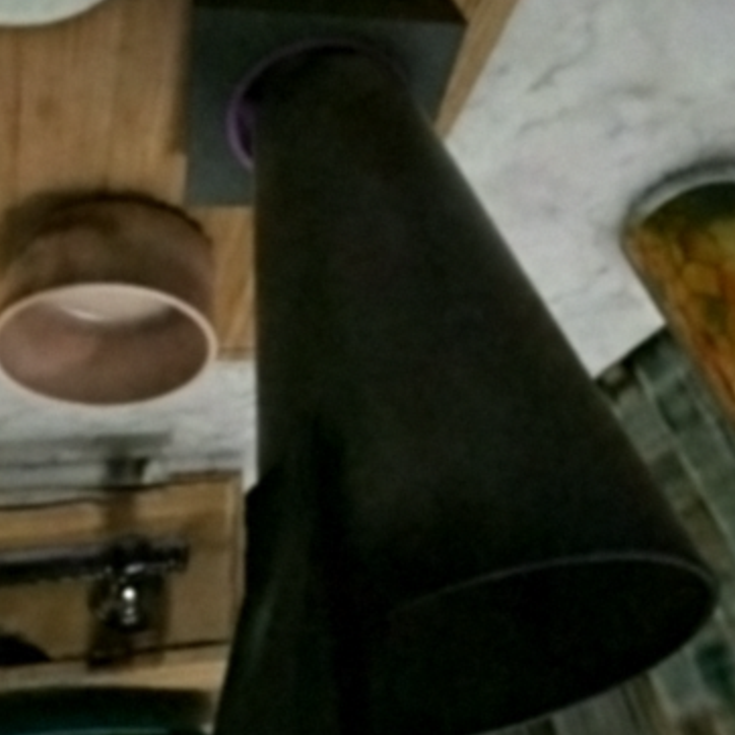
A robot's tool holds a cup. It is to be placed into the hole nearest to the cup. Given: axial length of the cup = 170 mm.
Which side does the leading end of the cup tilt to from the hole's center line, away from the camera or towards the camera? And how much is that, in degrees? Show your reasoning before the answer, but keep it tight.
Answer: If it were straight, the cup would be seen about 41° from end-on
It's seen about 38° from end-on
Its tail end leans 41 - 38 = 3° towards the camera, so its leading end points away from the camera
=> 3 deg away

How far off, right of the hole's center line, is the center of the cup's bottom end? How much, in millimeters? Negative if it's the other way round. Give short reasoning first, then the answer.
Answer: Leading end at (333, 125), hole at (320, 120)
Gap along the axis ≈ 4.2 mm
Pushed straight in, it lands at (332, 119)
Its miss has a component of 11.8 px right
Scale that way ≈ 2.35 px/mm
Offset = 11.8 / 2.35 = 5.0 mm
=> 5.0

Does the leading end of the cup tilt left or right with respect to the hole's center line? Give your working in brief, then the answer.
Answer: Leading end at (333, 125)
50 mm back along its center line: (359, 210)
If it were straight, that would be at (353, 217)
The difference has a component of 6.8 px right
At about 2.83 px/mm, that's 6.8 / 2.83 = 2.4 mm
Its tail end leans asin(2.4 / 50) = 3° that way, so its leading end points left
=> left
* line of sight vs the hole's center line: 41 deg
